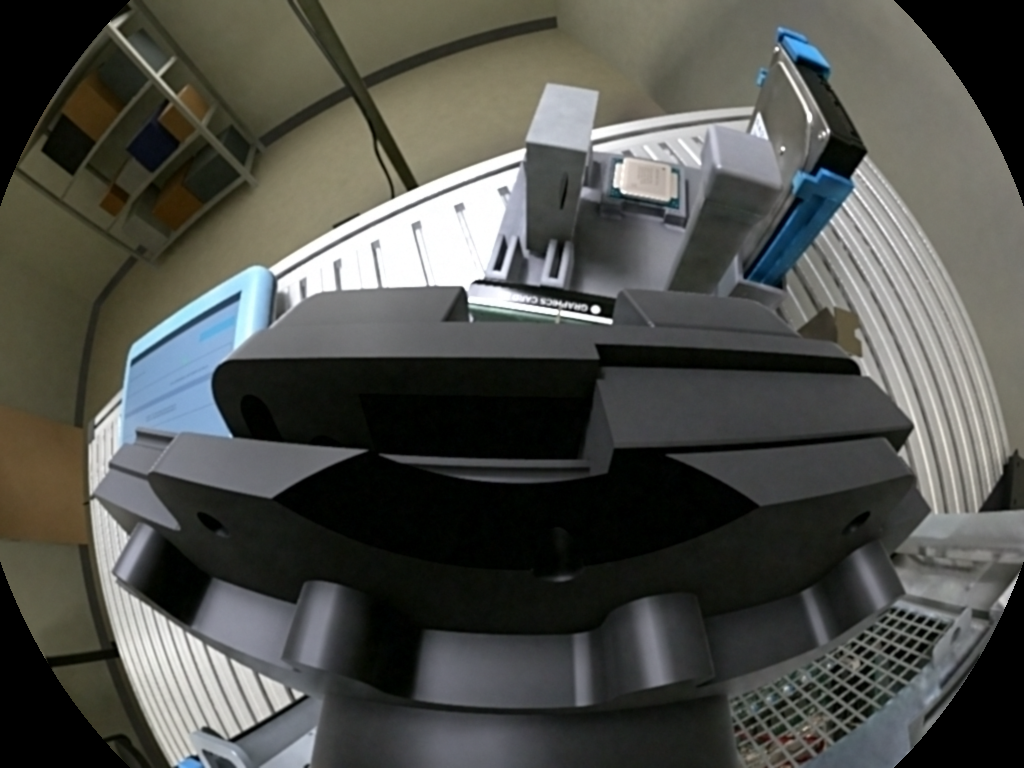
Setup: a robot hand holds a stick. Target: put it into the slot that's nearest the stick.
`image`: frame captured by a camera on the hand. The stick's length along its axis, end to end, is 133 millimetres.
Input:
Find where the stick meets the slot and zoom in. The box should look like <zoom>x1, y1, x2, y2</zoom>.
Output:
<zoom>460, 150, 700, 390</zoom>
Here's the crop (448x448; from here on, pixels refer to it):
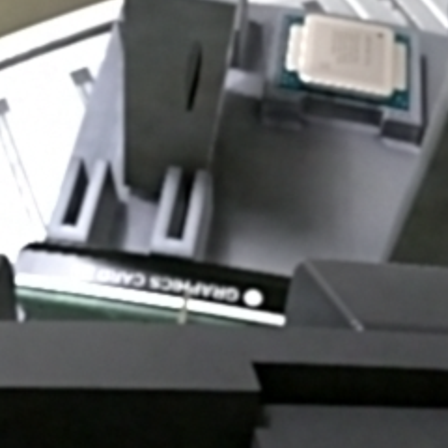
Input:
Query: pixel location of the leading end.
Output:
(182, 318)
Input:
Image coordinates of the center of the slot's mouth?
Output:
(192, 77)
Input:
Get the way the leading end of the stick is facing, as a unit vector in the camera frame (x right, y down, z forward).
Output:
[0.23, -0.95, 0.22]
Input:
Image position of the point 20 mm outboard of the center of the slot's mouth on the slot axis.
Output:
(180, 126)
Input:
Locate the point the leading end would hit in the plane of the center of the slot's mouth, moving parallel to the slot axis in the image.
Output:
(233, 68)
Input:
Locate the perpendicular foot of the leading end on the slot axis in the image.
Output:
(134, 320)
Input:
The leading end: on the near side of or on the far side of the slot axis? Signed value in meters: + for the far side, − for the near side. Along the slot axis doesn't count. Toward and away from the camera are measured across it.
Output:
-0.0077
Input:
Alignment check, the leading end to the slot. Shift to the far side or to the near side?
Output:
Far side
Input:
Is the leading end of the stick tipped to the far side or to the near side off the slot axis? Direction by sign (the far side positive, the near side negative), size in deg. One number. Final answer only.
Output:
0
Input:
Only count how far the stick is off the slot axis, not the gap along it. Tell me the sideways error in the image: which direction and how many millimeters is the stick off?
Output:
Right, 11.1 mm
